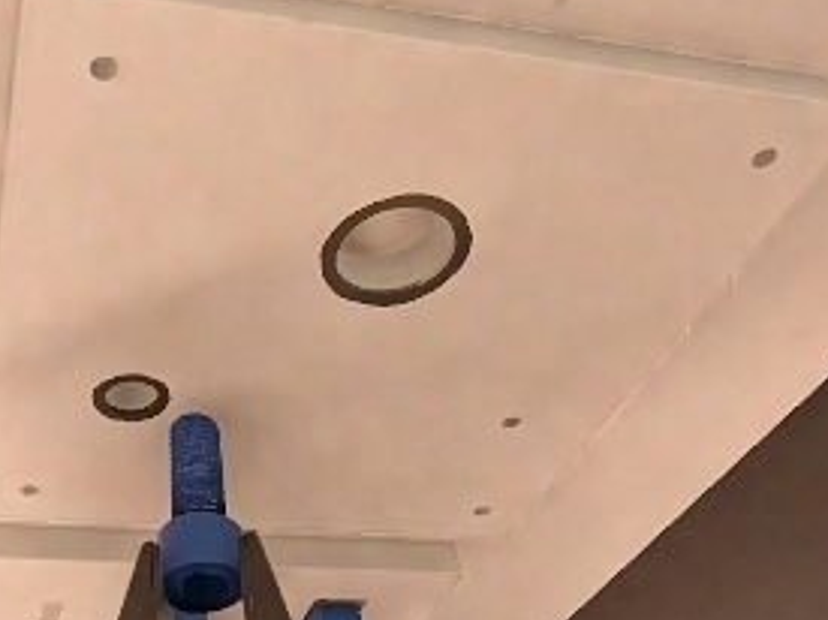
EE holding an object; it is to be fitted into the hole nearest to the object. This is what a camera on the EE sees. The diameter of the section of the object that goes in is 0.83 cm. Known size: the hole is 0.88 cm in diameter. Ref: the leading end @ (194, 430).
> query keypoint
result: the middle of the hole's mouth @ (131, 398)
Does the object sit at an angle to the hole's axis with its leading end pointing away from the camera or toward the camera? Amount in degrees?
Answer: Away, 6 deg
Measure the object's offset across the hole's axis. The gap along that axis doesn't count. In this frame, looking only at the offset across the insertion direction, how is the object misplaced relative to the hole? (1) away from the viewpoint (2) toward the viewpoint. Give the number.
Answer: 1
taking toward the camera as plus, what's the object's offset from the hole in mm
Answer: -6 mm
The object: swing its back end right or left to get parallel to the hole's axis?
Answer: Right
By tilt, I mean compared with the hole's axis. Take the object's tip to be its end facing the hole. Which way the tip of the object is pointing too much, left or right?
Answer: It points too much to the right.
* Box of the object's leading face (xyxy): [169, 412, 219, 446]
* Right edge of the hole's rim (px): (158, 396)
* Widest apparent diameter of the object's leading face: 50 px
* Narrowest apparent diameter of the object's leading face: 34 px
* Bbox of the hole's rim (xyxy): [104, 381, 157, 414]
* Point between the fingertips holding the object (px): (208, 569)
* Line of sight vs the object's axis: 49 deg
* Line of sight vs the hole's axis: 53 deg
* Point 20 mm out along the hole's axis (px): (136, 510)
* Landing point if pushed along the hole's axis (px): (192, 415)
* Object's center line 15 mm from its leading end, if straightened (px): (203, 513)
